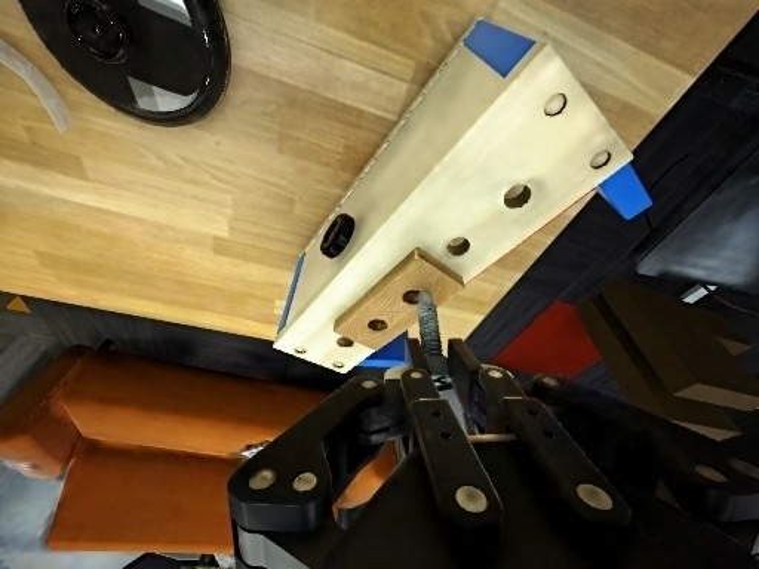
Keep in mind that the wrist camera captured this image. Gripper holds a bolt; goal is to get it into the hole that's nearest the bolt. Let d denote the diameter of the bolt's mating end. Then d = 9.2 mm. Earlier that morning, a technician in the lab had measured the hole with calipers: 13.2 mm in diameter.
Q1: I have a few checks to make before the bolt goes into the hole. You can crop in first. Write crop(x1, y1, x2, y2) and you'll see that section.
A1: crop(340, 230, 490, 380)
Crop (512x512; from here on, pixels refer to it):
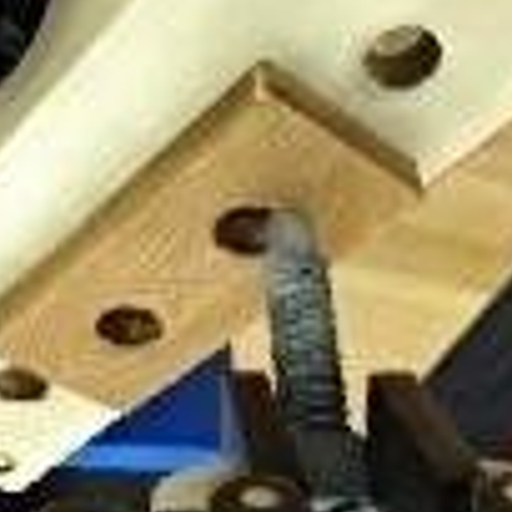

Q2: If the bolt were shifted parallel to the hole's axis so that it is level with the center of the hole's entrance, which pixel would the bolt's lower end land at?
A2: (287, 201)

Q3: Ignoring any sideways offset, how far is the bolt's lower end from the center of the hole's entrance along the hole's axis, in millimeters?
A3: 4.7 mm

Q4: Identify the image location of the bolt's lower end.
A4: (289, 220)

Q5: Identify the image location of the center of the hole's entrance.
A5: (249, 232)

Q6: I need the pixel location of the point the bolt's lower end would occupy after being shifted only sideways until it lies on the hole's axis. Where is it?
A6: (251, 251)

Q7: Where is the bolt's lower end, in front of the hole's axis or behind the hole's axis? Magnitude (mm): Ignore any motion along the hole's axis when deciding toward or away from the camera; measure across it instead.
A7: 7.1 mm in front

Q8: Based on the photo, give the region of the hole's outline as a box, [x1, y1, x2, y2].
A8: [213, 207, 284, 256]

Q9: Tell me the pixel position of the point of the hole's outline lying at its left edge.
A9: (213, 236)

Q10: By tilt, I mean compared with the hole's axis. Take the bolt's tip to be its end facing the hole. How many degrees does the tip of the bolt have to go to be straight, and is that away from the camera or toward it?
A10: 11°, away from the camera

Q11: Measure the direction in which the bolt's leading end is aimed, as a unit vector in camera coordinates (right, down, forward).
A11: [-0.02, -0.82, 0.57]

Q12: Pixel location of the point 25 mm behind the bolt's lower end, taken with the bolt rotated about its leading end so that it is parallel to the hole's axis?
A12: (305, 334)
